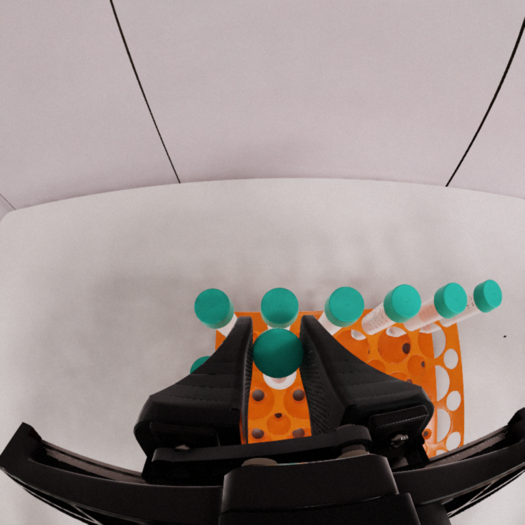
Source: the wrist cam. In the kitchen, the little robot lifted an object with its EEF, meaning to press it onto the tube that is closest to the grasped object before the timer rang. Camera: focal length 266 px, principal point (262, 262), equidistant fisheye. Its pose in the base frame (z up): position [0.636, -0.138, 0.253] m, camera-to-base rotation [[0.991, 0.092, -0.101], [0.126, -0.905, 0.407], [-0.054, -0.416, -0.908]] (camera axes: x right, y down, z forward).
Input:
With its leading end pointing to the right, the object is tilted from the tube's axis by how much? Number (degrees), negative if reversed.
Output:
-3
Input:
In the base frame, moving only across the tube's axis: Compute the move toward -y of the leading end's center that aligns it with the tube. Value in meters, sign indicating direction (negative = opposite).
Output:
0.0085
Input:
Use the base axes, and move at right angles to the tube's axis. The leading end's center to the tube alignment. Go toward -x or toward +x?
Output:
+x
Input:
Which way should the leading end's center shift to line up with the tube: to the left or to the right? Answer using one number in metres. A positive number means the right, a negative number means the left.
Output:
0.0013
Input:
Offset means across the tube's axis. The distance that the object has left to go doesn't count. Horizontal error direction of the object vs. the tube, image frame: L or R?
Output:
L
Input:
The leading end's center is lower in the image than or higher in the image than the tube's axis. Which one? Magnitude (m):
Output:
0.0088 m higher
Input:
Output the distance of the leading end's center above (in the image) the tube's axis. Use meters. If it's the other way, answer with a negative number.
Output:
0.0088
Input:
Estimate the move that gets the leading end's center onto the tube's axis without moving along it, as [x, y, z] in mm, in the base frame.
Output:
[2.4, -8.5, 0.0]
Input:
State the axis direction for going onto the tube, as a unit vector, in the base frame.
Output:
[0.00, 0.00, -1.00]
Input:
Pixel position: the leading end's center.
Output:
(276, 352)
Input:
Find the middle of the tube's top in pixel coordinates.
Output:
(279, 373)
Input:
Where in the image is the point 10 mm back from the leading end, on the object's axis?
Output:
(278, 353)
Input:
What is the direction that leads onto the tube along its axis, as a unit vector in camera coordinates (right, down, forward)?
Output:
[0.05, 0.42, 0.91]
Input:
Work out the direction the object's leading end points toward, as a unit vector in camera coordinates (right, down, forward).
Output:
[0.00, 0.30, 0.95]
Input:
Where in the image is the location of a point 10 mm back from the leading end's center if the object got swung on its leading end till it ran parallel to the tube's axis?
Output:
(276, 350)
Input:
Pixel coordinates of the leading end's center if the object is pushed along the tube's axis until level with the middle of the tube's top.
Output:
(276, 356)
